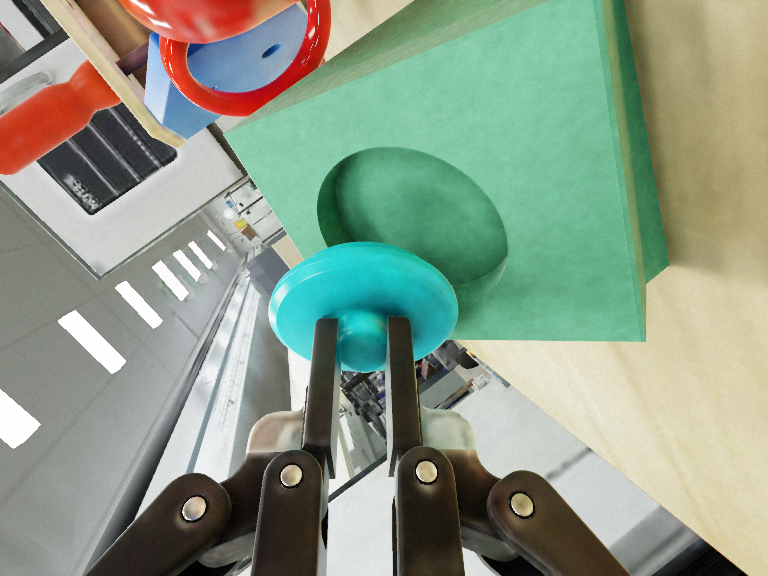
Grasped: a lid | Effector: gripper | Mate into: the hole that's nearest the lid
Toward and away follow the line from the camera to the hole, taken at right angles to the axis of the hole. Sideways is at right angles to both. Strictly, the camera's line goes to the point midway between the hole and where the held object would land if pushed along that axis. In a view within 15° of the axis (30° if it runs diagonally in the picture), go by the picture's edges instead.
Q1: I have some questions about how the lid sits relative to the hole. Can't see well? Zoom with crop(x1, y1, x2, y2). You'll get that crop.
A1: crop(170, 30, 540, 400)
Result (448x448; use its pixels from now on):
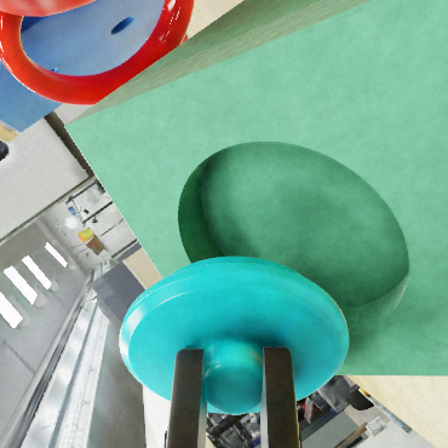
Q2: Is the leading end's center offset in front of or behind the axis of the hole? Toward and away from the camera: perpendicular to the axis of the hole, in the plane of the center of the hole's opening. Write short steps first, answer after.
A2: Leading end at (235, 322), hole at (285, 254)
Gap along the axis ≈ 10.1 mm
Pushed straight in, it lands at (251, 297)
Its miss has a component of 54.4 px away from the viewer
Scale that way ≈ 2.64 px/mm
Offset = 54.4 / 2.64 = 20.6 mm
=> behind
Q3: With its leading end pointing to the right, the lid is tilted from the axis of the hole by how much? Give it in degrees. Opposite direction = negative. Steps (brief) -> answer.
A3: Leading end at (235, 322)
20 mm back along its center line: (234, 385)
If it were straight, that would be at (201, 378)
The difference has a component of 31.9 px to the right
At about 4.19 px/mm, that's 31.9 / 4.19 = 7.6 mm
Its back end leans asin(7.6 / 20) = 22° that way, so its leading end points to the left
=> -22
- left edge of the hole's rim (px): (181, 190)
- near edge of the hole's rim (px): (342, 162)
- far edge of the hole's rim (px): (245, 318)
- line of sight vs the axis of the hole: 43°
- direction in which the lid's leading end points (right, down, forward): [-0.01, -0.74, 0.68]
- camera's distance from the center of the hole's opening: 13.1 cm
